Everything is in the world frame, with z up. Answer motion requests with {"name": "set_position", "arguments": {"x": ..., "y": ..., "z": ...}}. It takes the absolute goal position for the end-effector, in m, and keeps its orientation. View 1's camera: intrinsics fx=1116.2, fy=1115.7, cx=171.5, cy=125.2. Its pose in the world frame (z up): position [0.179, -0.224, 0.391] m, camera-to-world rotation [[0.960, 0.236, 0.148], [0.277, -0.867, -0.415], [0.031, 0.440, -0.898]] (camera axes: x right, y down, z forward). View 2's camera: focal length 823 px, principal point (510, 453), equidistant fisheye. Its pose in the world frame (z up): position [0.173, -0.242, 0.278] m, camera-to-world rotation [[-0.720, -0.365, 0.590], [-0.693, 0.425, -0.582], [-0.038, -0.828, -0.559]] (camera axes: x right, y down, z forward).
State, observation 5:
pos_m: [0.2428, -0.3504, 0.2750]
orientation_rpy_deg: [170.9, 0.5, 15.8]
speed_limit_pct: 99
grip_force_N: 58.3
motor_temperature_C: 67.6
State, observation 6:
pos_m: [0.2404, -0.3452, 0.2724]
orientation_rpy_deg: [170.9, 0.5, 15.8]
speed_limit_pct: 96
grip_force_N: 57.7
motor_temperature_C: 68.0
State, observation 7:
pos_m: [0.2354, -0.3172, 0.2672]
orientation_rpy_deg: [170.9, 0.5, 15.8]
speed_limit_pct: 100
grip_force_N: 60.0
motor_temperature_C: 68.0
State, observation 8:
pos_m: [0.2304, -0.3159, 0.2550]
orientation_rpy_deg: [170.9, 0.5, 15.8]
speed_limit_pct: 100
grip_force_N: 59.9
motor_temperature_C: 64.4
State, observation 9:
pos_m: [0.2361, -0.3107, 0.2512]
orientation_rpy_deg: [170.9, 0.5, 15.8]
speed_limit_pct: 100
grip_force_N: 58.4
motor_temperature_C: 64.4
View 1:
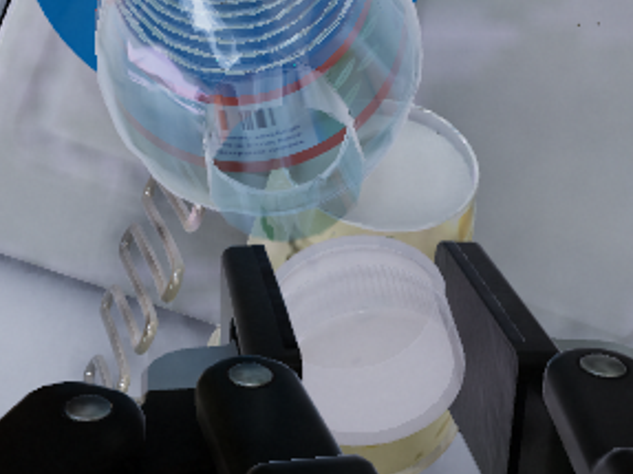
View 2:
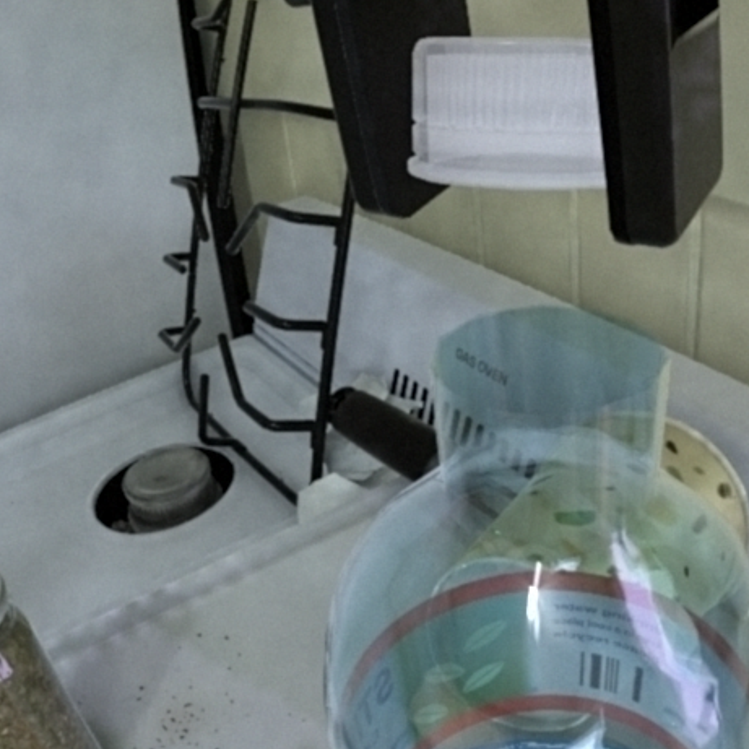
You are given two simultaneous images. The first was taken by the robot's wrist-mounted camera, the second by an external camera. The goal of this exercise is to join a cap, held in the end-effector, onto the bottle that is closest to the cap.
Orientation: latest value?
[170.9, 0.5, 15.8]
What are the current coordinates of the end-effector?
[0.2361, -0.3107, 0.2512]
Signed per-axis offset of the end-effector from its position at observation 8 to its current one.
[0.0057, 0.0052, -0.0038]
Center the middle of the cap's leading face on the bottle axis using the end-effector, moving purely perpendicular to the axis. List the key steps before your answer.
Now at [0.2361, -0.3107, 0.2512]
Move by [-0.0122, 0.0117, 0.0000]
x: 0.2361 - 0.0122 = 0.2239
y: -0.3107 + 0.0117 = -0.2990
z: 0.2512 + 0.0000 = 0.2512
Final answer: {"name": "set_position", "arguments": {"x": 0.2239, "y": -0.2990, "z": 0.2512}}
